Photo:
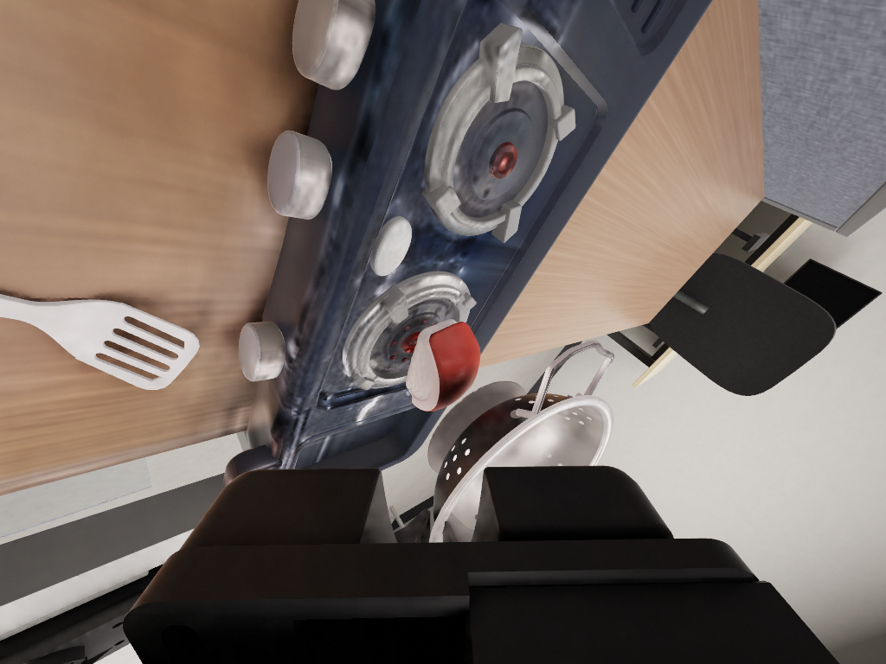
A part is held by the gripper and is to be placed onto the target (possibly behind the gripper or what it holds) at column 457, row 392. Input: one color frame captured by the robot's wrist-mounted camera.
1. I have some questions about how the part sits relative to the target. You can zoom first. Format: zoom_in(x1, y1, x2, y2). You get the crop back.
zoom_in(400, 350, 560, 510)
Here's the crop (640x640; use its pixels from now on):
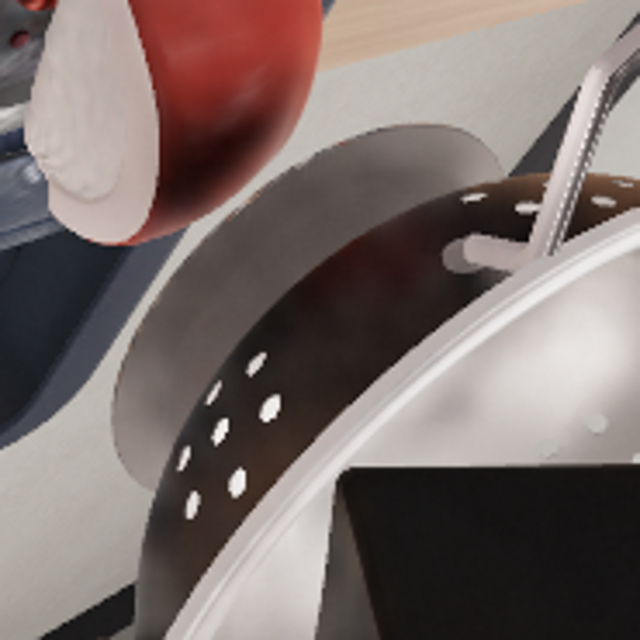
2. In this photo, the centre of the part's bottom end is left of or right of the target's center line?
Left
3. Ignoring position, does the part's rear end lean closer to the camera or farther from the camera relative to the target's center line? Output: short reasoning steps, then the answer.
If it were straight, the part would be seen about 76° from end-on
It's seen about 60° from end-on
Its rear end leans 76 - 60 = 16° closer to the camera, so its leading end points farther from the camera
=> Closer
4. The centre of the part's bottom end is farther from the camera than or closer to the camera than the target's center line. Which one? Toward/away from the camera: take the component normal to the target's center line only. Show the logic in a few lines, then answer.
Leading end at [319, 316], target at [229, 170]
Gap along the axis ≈ 20.1 mm
Pushed straight on, it lands at [222, 199]
Its miss has a component of 17.2 px farther from the camera
Scale that way ≈ 2.67 px/mm
Offset = 17.2 / 2.67 = 6.4 mm
=> Farther
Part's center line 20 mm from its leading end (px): [418, 434]
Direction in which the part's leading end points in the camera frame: [-0.50, -0.48, 0.72]
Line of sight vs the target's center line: 69°
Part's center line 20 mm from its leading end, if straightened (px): [426, 446]
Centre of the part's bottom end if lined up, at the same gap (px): [329, 289]
